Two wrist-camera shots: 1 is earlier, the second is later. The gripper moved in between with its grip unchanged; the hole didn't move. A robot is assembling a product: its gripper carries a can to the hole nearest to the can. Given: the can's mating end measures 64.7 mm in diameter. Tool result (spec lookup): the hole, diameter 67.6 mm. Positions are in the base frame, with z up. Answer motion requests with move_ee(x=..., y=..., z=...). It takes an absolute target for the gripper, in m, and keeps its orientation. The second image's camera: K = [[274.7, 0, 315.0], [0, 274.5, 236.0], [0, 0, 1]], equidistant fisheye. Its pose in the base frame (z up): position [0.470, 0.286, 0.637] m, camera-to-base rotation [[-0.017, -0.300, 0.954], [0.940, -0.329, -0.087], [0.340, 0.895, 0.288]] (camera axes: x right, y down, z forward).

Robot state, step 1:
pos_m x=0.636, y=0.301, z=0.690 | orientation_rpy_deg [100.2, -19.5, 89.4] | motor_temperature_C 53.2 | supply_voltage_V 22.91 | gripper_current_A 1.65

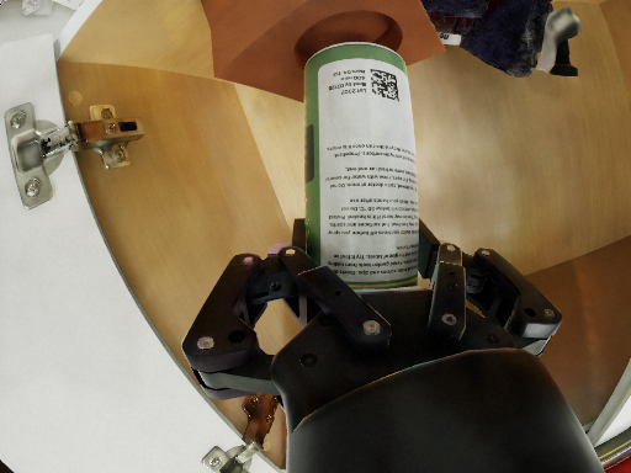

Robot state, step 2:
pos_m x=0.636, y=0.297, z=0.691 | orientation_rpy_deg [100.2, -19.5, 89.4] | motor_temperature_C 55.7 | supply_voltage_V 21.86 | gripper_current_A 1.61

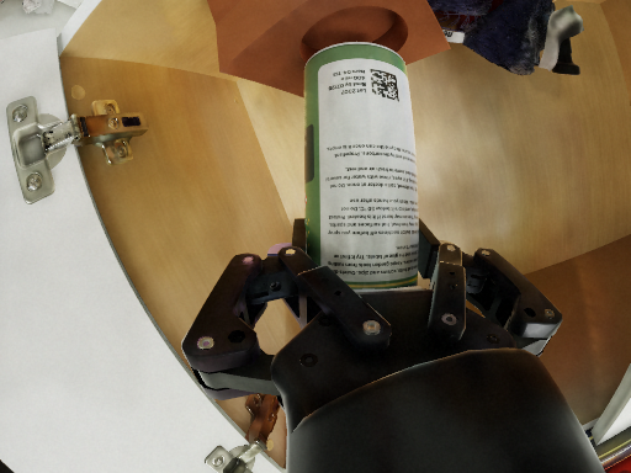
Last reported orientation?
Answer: [100.2, -19.5, 89.4]
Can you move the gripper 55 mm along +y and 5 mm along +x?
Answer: move_ee(x=0.641, y=0.352, z=0.691)
